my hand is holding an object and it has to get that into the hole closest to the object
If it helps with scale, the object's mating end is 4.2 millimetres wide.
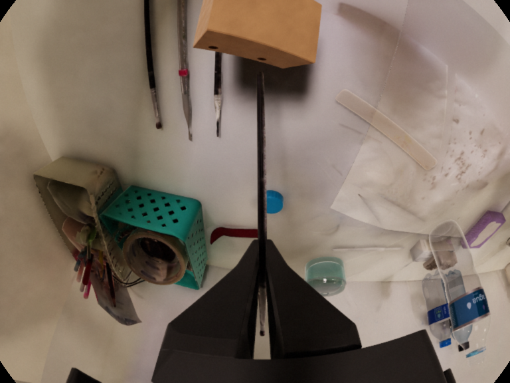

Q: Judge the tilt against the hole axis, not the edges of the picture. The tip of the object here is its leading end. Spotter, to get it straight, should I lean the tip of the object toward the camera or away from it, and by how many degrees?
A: Toward the camera, 14.2°
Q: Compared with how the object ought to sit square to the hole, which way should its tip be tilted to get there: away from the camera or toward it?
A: Toward it
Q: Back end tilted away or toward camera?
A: toward
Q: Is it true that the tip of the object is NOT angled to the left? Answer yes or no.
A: no
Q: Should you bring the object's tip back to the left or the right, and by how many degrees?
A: The right, 8.6°
